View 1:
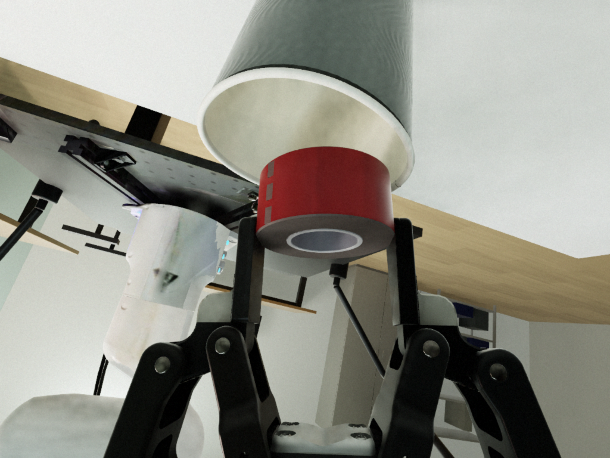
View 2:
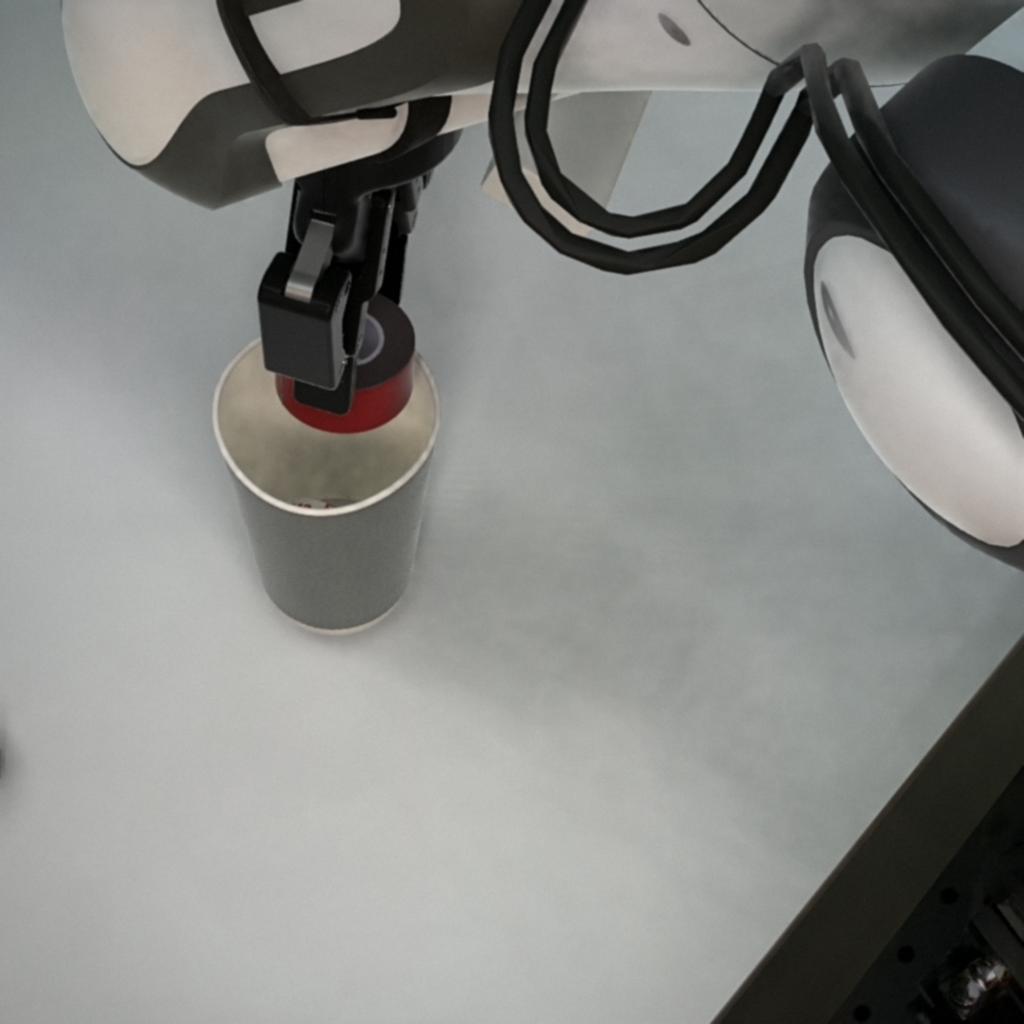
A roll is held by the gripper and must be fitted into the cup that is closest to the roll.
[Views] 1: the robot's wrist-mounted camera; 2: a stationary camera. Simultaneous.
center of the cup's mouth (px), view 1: [303, 156]
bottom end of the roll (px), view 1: [323, 183]
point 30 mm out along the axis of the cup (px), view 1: [287, 223]
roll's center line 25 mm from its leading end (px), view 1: [323, 240]
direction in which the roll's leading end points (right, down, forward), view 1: [0.02, -0.94, 0.34]
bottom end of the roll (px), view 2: [343, 381]
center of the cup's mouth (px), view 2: [326, 412]
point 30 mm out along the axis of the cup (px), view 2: [324, 373]
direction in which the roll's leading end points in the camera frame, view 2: [-0.06, 0.62, 0.78]
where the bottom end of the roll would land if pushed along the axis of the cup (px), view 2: [344, 393]
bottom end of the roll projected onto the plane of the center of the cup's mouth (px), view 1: [327, 164]
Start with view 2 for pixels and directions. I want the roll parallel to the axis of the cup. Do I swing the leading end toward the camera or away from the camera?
away
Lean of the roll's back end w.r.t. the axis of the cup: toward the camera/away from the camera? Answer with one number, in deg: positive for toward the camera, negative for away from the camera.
-10
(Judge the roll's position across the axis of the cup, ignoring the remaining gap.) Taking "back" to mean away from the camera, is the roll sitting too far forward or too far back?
too far back
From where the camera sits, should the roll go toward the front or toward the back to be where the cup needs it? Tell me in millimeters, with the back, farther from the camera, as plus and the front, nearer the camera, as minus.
-8 mm
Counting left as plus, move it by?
7 mm
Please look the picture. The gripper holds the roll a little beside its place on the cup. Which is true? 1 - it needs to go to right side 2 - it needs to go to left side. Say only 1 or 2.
2
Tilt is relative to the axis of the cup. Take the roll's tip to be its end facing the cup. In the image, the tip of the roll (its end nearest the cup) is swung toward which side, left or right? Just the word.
left
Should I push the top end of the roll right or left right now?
Left
